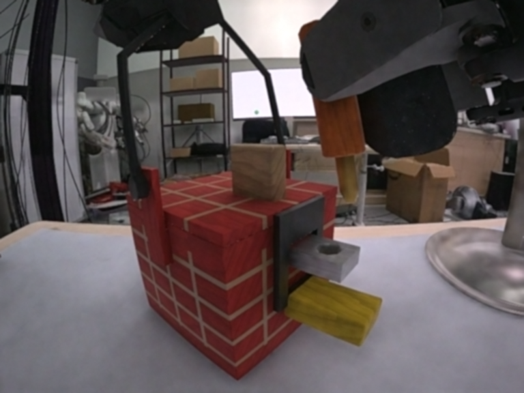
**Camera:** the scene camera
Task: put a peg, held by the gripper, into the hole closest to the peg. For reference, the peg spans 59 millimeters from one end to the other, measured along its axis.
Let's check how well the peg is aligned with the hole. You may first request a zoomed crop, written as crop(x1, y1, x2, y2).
crop(260, 70, 490, 300)
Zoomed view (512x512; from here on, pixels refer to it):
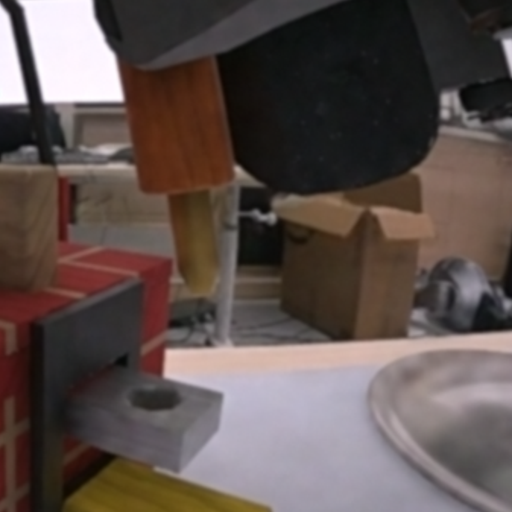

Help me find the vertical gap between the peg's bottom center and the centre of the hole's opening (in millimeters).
17.3 mm

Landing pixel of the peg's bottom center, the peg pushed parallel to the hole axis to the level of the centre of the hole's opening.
(192, 401)

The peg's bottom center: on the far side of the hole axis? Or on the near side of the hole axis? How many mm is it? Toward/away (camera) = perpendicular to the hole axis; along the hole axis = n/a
near side, 0.4 mm

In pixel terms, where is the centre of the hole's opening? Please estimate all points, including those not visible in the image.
(153, 397)

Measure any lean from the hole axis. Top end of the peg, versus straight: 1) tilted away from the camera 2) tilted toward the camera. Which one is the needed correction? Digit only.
2

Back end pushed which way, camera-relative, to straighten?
Toward the camera.

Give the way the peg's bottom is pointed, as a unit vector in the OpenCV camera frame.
[0.17, 0.98, 0.14]

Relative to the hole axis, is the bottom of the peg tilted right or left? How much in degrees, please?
right, 11 degrees

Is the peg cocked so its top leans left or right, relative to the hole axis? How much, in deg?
left, 11 degrees

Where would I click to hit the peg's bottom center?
(202, 293)

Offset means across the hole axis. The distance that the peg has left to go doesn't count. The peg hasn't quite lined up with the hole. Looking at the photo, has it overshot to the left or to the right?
It has overshot to the right.

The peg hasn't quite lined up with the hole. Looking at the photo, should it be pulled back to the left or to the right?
It should be pulled back to the left.

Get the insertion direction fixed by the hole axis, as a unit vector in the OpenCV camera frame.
[0.02, 0.97, 0.26]
